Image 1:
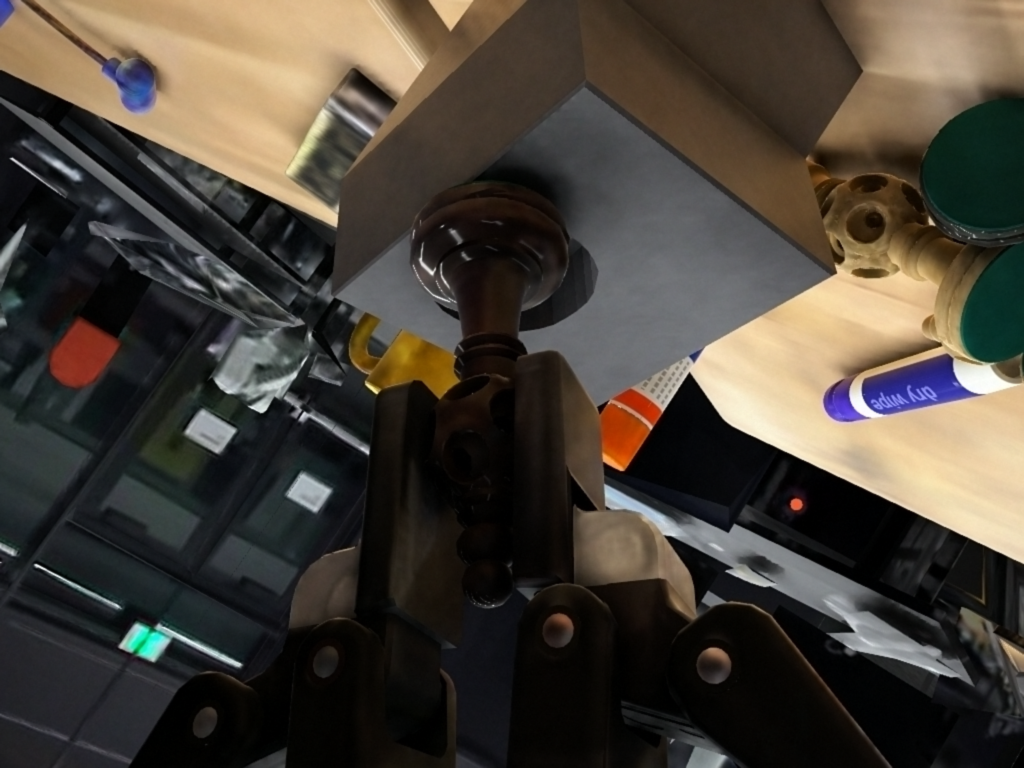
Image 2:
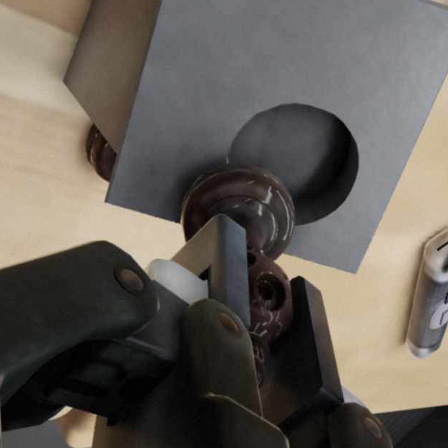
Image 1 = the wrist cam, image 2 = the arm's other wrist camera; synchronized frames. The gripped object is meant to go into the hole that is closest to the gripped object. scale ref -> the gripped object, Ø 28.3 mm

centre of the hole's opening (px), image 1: [512, 281]
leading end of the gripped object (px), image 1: [489, 234]
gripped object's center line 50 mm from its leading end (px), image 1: [491, 482]
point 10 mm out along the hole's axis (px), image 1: [514, 322]
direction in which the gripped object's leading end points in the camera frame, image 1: [-0.02, -0.83, 0.55]
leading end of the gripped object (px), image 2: [237, 212]
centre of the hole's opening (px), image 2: [292, 167]
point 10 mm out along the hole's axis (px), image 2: [295, 182]
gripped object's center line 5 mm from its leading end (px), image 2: [237, 221]
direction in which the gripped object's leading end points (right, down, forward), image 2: [0.03, -0.46, 0.89]
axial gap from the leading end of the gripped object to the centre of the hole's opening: 3.0 mm
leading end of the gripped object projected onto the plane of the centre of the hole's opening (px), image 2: [237, 207]
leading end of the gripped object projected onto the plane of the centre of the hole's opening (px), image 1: [488, 222]
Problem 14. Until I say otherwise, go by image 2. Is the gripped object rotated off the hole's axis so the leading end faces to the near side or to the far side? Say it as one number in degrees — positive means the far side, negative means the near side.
-1
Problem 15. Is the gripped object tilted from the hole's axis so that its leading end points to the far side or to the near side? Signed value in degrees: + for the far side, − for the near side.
-1
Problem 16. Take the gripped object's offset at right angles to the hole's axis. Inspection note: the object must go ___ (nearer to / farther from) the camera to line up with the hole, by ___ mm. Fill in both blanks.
Nearer to, 9.6 mm
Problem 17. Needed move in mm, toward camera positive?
9.6 mm
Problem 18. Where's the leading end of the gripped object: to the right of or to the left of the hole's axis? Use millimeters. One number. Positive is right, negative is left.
-14.8
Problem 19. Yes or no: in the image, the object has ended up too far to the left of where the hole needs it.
Yes
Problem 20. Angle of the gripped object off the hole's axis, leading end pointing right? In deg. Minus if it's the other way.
0
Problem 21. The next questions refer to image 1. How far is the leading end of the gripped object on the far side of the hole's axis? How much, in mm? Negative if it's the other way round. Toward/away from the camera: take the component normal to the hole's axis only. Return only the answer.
-17.1
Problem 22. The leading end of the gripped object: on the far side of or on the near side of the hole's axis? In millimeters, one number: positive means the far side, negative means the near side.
-17.1
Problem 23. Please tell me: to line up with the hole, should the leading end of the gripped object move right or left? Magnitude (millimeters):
right, 4.1 mm
